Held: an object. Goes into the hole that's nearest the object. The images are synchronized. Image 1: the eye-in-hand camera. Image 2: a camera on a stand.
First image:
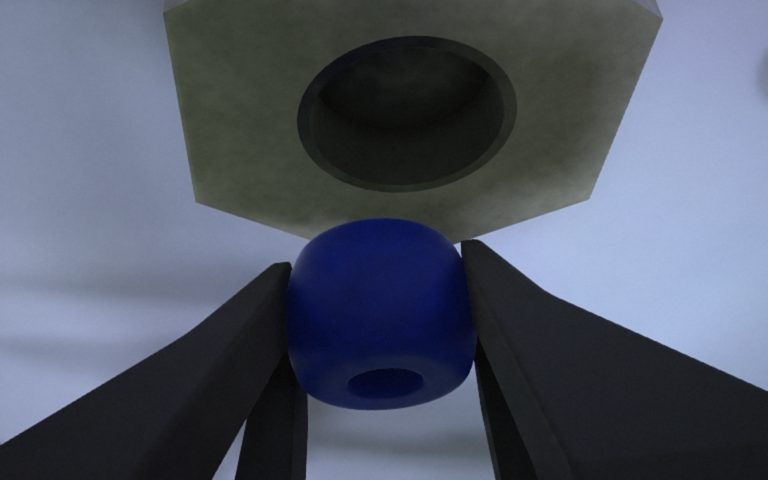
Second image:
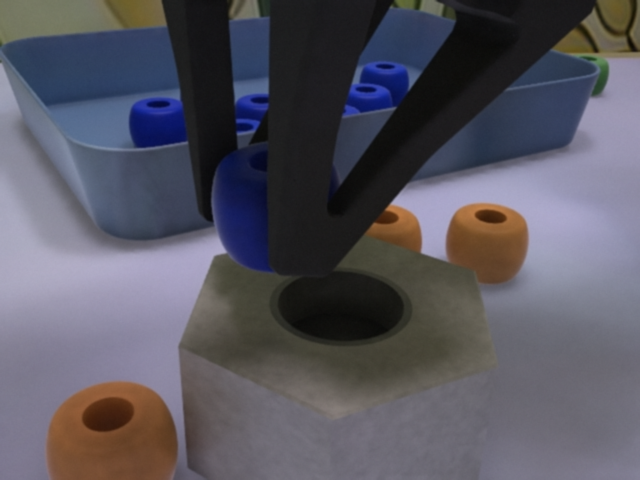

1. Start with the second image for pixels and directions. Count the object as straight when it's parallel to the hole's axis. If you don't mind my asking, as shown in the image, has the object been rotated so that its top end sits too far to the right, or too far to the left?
Its top end sits 4° too far to the left.

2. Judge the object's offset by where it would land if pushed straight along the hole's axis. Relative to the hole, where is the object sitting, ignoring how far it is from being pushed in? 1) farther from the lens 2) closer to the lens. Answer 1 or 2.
2

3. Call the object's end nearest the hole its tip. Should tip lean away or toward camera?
toward

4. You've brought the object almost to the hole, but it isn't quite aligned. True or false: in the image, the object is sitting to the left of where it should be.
True

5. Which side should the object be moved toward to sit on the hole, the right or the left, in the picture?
right
